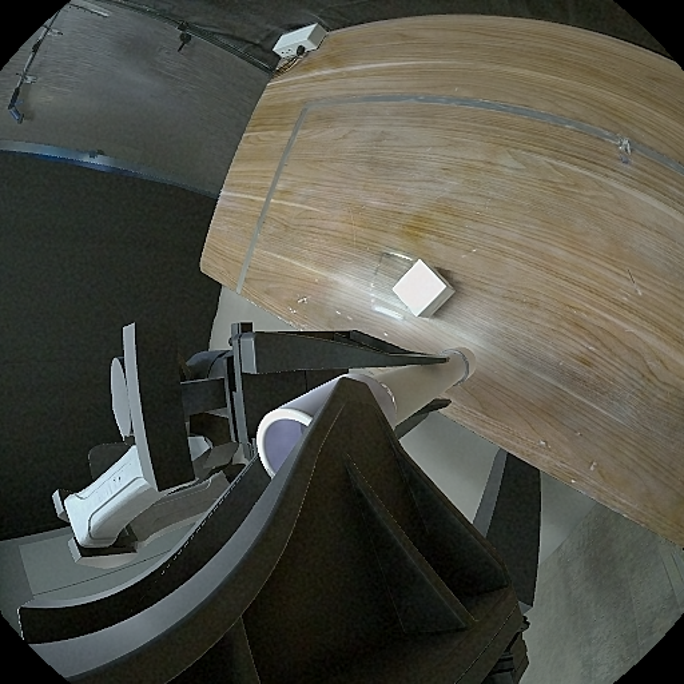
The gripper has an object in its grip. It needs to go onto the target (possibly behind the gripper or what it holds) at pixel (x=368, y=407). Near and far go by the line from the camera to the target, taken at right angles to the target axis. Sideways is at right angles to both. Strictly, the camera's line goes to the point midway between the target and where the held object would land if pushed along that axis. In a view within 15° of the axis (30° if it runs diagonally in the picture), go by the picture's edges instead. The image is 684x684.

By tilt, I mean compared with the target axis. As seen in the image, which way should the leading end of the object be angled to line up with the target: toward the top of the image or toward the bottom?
bottom

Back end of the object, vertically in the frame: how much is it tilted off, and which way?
9°, down
